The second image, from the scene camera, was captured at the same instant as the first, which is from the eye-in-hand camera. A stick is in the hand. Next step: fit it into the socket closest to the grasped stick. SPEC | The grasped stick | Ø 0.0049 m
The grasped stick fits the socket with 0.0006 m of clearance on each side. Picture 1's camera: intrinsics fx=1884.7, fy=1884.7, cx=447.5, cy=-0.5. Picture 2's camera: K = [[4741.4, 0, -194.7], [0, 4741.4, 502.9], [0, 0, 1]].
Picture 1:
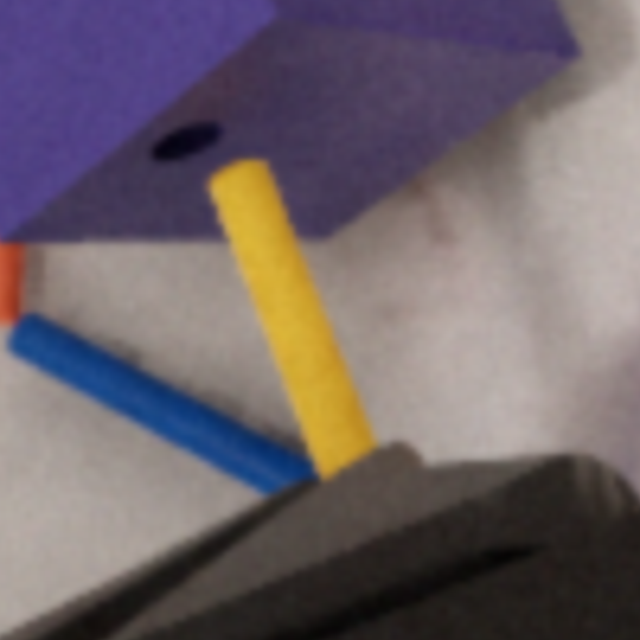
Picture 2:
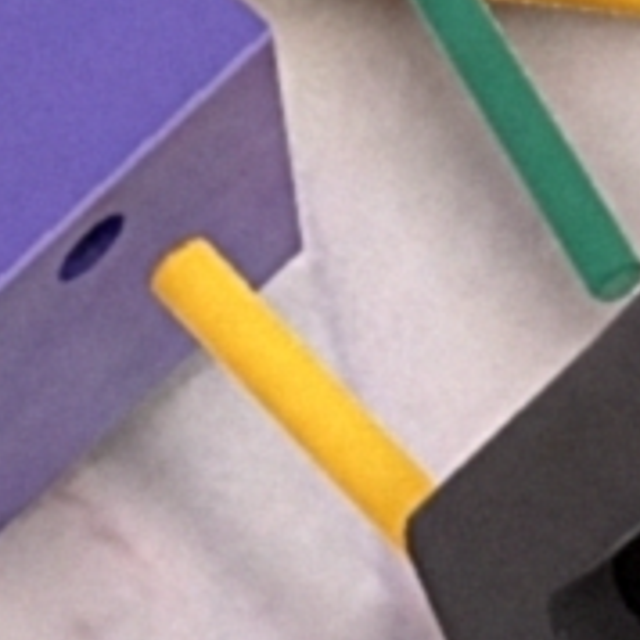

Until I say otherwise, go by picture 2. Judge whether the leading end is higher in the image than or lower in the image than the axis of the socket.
higher
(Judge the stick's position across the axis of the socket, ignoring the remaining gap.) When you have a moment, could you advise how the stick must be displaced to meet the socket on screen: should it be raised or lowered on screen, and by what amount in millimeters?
Lowered, 3.2 mm
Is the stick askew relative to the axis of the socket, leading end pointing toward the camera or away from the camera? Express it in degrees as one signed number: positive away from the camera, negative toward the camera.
-3
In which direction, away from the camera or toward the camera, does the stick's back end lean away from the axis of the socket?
away
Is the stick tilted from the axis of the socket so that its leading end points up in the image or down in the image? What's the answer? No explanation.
up
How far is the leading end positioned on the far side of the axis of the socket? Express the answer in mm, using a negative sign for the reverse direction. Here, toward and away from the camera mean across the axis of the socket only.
0.9
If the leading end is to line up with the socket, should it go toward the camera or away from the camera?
toward
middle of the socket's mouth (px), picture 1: (187, 142)
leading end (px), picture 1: (236, 171)
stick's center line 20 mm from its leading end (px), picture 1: (329, 410)
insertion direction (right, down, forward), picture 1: [-0.38, -0.84, 0.39]
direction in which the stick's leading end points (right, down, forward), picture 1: [-0.38, -0.86, 0.33]
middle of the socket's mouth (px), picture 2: (91, 247)
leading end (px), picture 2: (174, 260)
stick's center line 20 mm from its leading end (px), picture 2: (376, 475)
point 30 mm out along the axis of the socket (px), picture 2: (409, 551)
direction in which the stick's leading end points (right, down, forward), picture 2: [-0.64, -0.72, 0.27]
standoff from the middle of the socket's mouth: 4.5 mm
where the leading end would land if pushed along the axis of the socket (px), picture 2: (127, 216)
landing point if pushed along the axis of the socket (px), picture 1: (216, 121)
